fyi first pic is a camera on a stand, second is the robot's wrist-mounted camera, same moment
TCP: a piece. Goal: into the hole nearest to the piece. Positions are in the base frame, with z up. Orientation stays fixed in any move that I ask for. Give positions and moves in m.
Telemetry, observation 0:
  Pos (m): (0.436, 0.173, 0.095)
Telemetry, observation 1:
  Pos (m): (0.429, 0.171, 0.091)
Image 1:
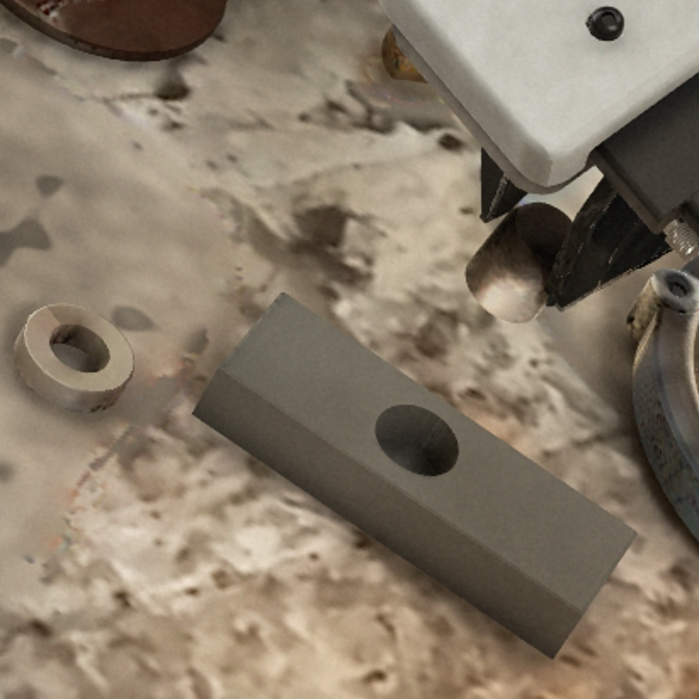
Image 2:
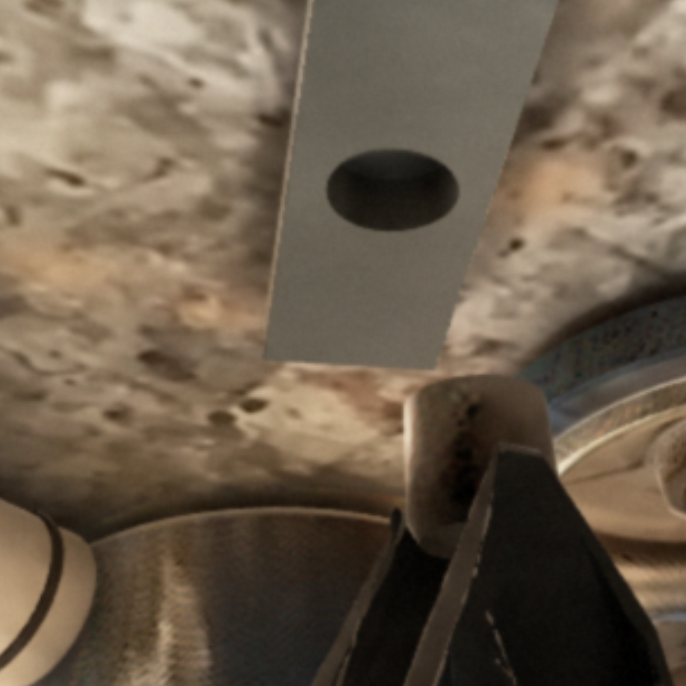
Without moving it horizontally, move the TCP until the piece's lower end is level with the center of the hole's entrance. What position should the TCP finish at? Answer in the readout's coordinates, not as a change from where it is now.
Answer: (0.429, 0.171, 0.056)
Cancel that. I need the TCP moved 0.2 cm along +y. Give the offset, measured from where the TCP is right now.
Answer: (0.000, 0.002, 0.000)
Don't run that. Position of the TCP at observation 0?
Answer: (0.436, 0.173, 0.095)
